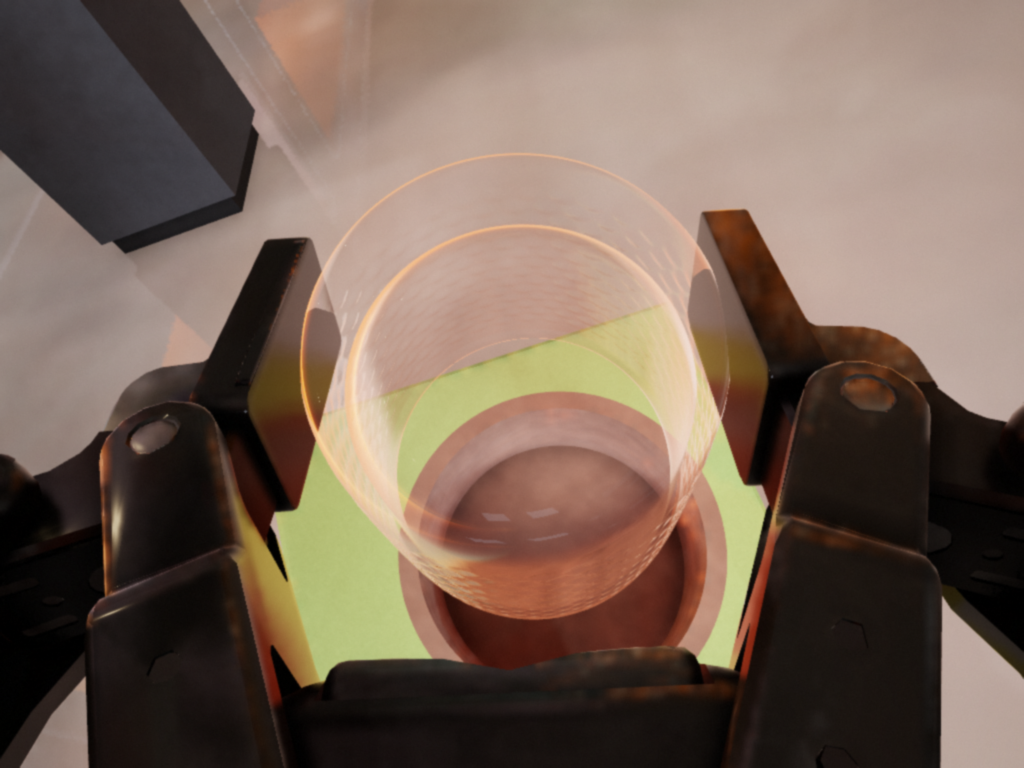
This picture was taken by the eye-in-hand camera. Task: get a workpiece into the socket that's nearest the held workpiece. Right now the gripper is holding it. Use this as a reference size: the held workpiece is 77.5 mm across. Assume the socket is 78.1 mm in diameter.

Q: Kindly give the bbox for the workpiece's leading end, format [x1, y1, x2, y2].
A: [389, 331, 679, 618]
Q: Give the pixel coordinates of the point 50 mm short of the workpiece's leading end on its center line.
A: (524, 415)
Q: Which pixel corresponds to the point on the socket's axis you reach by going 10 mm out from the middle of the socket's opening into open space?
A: (559, 537)
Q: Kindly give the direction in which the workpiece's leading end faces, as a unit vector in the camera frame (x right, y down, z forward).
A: [0.06, 0.31, 0.95]
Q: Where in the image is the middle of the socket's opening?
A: (559, 543)
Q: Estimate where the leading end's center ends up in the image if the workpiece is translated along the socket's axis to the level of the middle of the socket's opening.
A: (534, 476)
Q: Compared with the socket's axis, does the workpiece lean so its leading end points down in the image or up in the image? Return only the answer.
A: Up
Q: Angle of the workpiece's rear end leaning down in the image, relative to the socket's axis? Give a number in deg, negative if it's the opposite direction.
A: 3
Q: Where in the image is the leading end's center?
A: (532, 466)
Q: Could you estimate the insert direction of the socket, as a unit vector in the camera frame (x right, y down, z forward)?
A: [0.08, 0.37, 0.93]
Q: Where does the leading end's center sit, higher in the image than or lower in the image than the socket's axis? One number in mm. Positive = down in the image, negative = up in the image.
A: -18.9
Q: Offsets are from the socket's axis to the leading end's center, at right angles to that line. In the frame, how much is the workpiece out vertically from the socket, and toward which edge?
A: 18.9 mm, toward the top edge
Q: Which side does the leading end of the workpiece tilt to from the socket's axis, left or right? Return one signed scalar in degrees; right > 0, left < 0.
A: -1
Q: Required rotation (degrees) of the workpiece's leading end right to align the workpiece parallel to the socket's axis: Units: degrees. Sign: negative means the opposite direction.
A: 1
